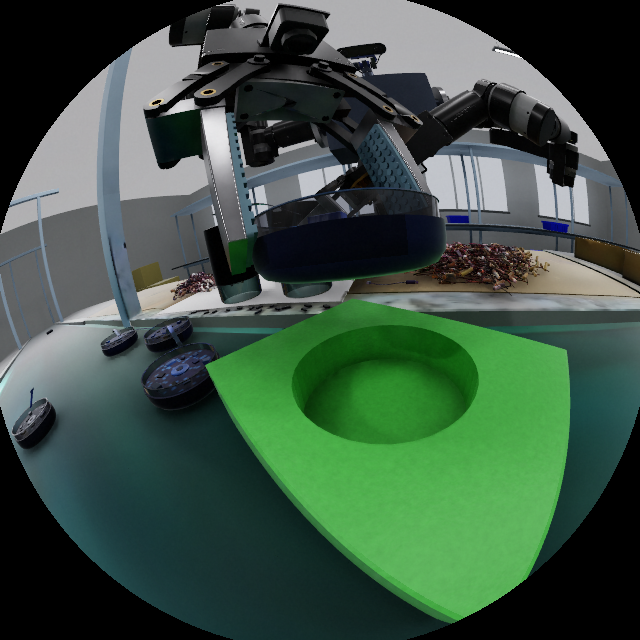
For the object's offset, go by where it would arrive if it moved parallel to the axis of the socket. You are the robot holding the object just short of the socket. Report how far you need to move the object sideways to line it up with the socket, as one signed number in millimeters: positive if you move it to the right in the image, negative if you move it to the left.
+9.0 mm
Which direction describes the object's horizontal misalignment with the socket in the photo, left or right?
Left
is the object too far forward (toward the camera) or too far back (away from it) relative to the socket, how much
too far back, 12.1 mm
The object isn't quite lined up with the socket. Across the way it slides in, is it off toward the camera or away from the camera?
away
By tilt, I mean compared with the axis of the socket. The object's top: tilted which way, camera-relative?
Away from the camera.
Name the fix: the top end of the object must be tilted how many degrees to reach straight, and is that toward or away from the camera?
5 degrees toward the camera
